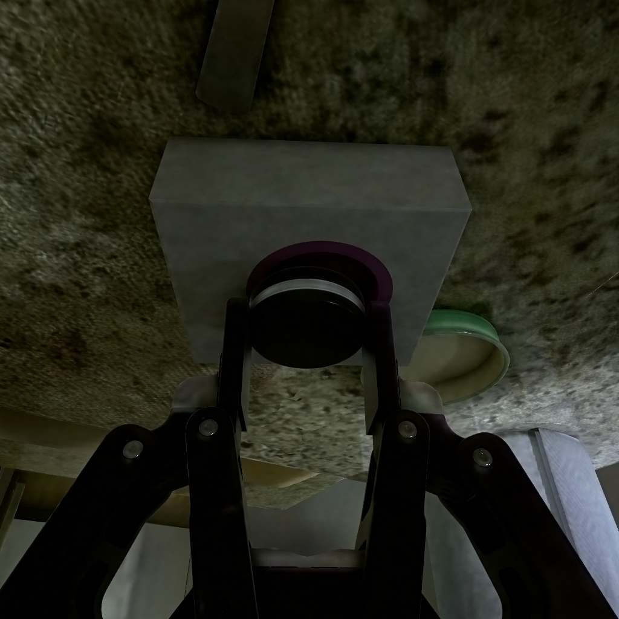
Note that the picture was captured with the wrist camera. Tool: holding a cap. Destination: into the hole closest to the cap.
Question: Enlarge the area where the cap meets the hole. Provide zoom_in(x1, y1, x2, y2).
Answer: zoom_in(170, 110, 440, 380)
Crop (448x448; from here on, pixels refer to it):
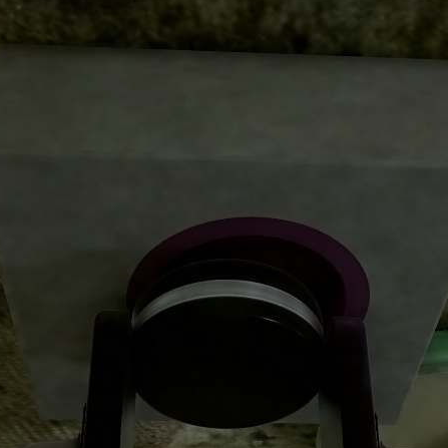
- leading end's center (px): (227, 323)
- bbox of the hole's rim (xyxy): [149, 235, 346, 364]
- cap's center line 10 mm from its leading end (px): (226, 361)
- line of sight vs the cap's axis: 50°
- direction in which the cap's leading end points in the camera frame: [0.00, -0.77, 0.64]
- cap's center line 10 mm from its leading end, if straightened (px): (227, 361)
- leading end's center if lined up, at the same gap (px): (248, 315)
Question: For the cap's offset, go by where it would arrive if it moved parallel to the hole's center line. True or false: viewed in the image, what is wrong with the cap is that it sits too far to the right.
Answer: False
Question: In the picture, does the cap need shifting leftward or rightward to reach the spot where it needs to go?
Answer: It needs shifting rightward.
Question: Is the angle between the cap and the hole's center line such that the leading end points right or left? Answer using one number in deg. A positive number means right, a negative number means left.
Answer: 1
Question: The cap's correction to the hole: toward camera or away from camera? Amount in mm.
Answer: Toward camera, 2.6 mm.
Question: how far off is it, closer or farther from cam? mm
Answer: farther, 2.6 mm
